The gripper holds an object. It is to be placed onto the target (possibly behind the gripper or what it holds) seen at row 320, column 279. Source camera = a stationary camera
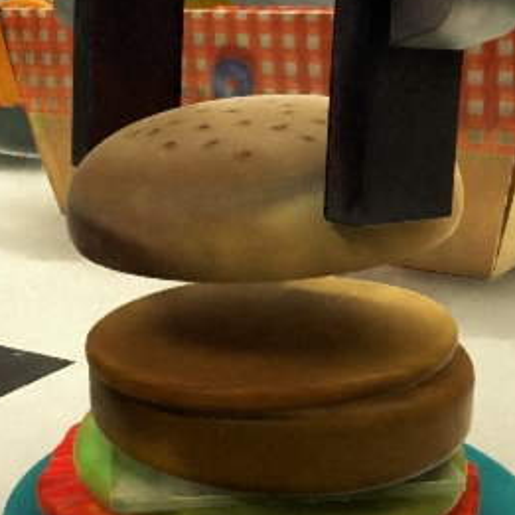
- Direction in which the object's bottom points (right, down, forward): [0.06, 0.97, 0.25]
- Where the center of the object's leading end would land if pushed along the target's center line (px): (263, 314)
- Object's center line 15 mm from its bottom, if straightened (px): (265, 140)
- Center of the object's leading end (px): (264, 224)
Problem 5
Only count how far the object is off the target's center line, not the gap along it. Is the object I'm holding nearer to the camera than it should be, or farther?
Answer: It's farther than it should be.
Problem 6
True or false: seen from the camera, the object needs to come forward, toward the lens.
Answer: True
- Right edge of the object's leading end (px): (458, 215)
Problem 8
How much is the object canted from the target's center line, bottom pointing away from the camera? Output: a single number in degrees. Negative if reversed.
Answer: 4.0
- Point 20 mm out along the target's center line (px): (281, 209)
